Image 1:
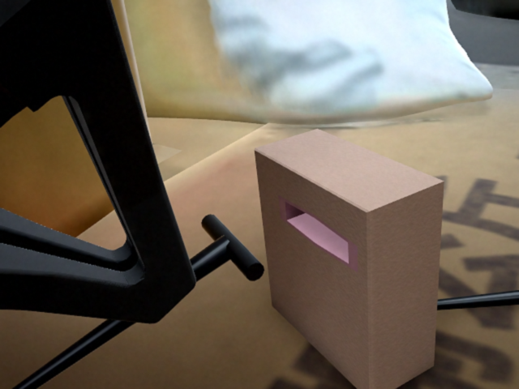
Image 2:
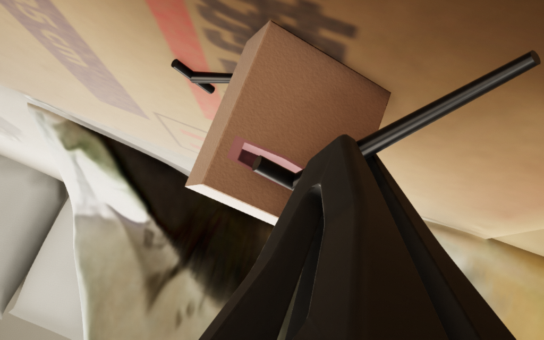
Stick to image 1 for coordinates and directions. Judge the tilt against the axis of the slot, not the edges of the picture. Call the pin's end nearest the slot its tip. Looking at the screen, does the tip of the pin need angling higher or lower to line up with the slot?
Lower
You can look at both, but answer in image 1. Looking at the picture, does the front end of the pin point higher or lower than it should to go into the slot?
higher
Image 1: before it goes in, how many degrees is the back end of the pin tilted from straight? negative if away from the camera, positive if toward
-14°
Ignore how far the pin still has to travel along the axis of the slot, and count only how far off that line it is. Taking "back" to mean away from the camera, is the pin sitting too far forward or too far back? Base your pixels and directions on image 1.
too far forward
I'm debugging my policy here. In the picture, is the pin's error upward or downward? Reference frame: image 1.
Upward
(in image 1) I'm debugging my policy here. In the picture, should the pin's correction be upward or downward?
Downward
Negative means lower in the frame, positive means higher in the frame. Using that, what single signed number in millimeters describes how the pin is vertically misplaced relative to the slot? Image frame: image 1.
+5.2 mm
